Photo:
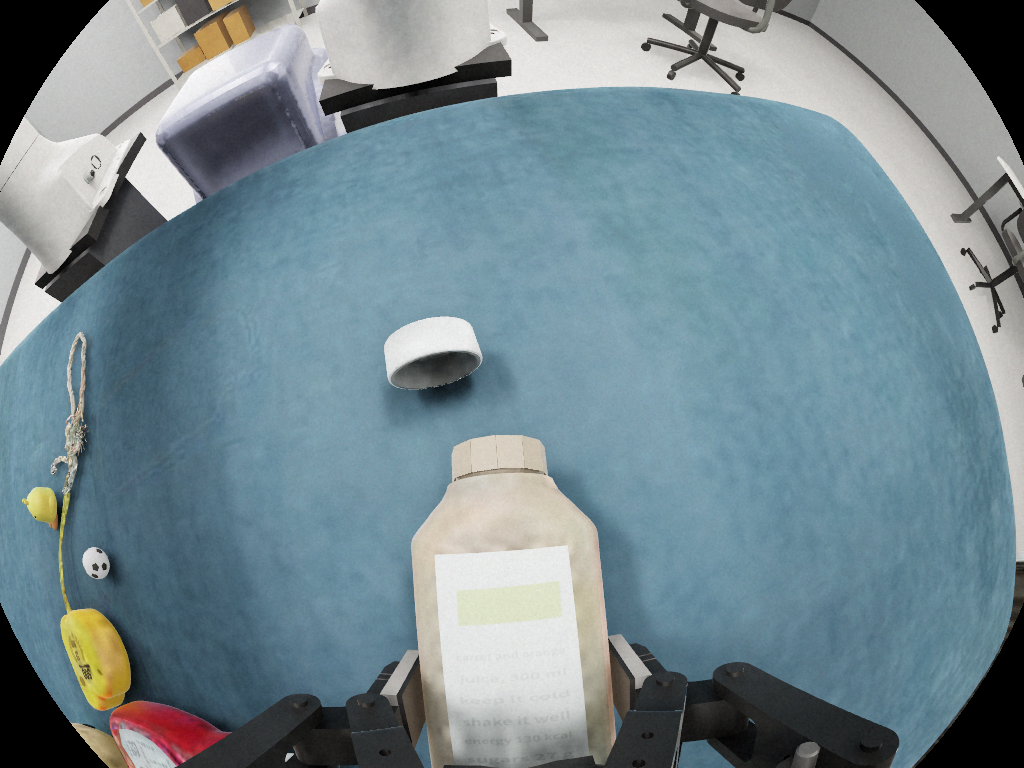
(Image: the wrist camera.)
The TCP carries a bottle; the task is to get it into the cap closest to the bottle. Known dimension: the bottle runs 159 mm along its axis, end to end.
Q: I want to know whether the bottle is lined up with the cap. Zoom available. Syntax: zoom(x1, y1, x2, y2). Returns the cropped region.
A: zoom(140, 168, 740, 768)
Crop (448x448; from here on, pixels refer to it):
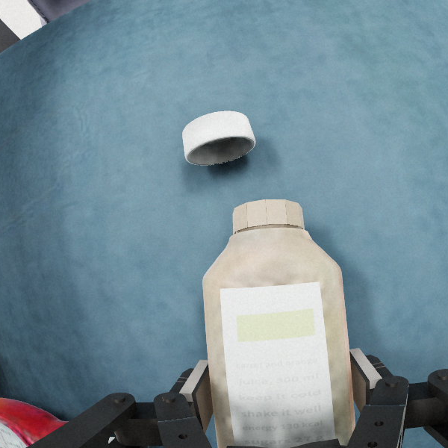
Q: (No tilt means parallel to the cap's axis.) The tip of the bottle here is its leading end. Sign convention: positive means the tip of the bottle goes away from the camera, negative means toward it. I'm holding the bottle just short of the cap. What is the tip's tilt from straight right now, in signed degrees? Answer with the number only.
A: 11
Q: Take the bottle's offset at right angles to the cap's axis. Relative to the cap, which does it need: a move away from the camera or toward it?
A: away
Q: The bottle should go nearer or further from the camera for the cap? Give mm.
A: Further, 8.0 mm.
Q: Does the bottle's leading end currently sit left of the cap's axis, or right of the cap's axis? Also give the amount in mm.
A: 15.8 mm right
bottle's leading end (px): [267, 211]
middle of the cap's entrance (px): [221, 152]
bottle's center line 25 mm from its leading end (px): [270, 259]
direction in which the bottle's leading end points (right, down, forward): [-0.08, -0.88, 0.47]
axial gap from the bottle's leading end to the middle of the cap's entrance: 40.6 mm
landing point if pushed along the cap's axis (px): [247, 139]
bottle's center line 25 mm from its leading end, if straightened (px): [281, 258]
